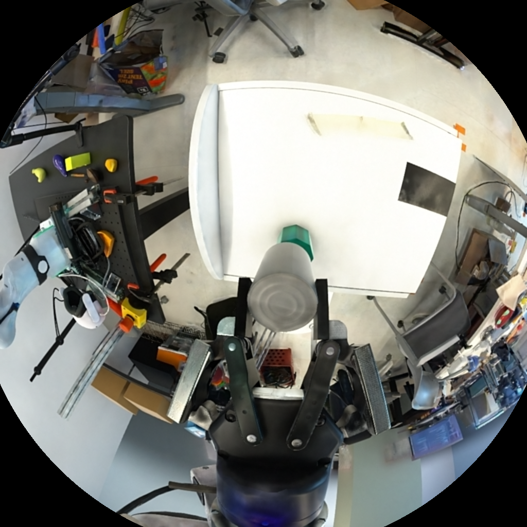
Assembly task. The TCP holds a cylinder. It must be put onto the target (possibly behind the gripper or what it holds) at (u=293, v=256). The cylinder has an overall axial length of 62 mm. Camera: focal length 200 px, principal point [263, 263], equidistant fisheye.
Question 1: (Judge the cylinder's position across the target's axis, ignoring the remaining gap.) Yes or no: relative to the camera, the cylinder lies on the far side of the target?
No
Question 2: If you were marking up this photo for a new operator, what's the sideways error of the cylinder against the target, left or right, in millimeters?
Left, 6.6 mm
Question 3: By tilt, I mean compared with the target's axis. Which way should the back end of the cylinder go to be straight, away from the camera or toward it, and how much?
Away from the camera, 9 degrees.
